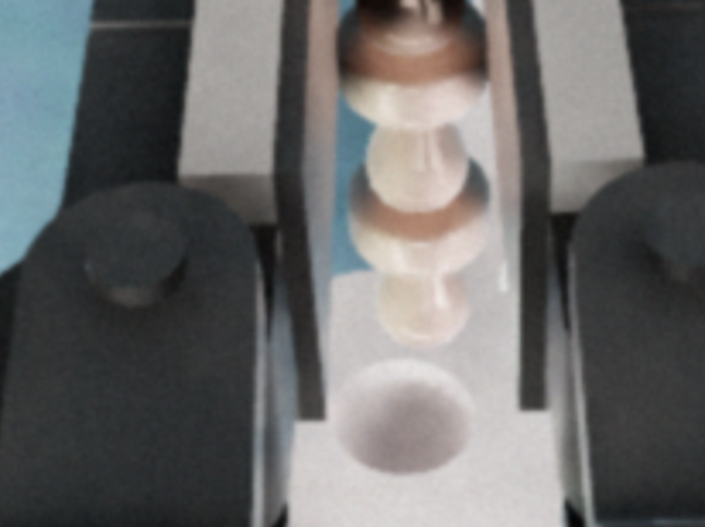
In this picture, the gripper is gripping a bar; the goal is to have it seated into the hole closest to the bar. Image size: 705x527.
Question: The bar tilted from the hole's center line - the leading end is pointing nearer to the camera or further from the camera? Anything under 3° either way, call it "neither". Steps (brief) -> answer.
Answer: If it were straight, the bar would be seen about 40° from end-on
It's seen about 40° from end-on
Its rear end leans 40 - 40 = 0°
Answer: neither
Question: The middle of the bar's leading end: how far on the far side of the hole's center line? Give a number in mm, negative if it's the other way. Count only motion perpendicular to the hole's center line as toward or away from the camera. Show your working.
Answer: Leading end at [423, 322], hole at [403, 415]
Gap along the axis ≈ 9.8 mm
Pushed straight in, it lands at [420, 397]
Its miss has a component of 19.0 px further from the camera
Scale that way ≈ 9.39 px/mm
Offset = 19.0 / 9.39 = 2.0 mm
Answer: +2.0
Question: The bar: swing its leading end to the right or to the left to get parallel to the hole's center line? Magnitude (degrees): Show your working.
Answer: Leading end at [423, 322]
30 mm back along its center line: [412, 52]
If it were straight, that would be at [435, 48]
The difference has a component of 22.8 px to the left
At about 14.05 px/mm, that's 22.8 / 14.05 = 1.6 mm
Its rear end leans asin(1.6 / 30) = 3° that way, so its leading end points to the right
Answer: left, 3°
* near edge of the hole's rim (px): [401, 474]
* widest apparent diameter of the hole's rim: 144 px
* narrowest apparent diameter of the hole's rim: 114 px
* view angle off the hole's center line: 38°
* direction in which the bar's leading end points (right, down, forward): [0.00, 0.70, 0.71]
